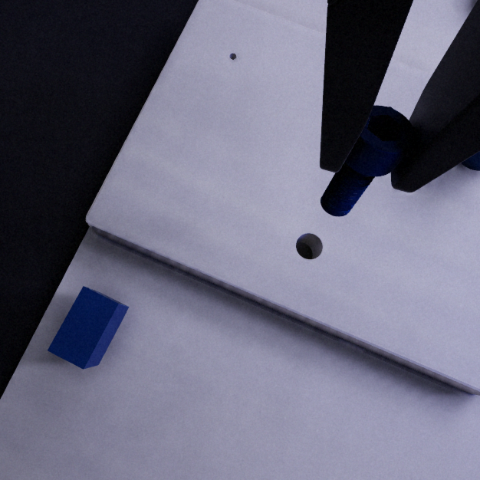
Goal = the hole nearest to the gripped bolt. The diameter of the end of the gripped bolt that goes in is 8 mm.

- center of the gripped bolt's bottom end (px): [335, 204]
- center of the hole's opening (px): [309, 246]
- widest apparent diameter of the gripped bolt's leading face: 32 px
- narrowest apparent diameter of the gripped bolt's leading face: 25 px
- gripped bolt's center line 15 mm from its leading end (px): [358, 169]
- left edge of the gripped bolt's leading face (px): [319, 203]
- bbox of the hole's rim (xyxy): [296, 233, 322, 259]
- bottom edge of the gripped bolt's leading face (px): [337, 218]
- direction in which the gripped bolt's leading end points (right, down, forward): [-0.10, 0.46, 0.88]
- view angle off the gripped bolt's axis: 39°
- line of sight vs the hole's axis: 18°
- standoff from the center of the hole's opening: 35.9 mm
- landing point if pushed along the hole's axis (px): [304, 236]

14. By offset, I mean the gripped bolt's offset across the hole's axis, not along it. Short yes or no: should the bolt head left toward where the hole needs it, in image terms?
No

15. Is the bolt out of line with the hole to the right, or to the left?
left

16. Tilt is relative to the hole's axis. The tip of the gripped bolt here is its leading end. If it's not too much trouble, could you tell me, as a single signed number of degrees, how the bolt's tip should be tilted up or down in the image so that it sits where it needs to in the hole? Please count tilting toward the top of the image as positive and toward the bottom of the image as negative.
+15°

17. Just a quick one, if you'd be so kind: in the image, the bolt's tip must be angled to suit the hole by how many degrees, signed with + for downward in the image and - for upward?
-15°

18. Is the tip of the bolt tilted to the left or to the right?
The tip is tilted to the left.

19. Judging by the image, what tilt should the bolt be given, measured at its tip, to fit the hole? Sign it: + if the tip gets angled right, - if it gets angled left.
5°

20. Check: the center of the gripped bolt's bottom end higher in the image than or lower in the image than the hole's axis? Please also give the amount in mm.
3.4 mm higher
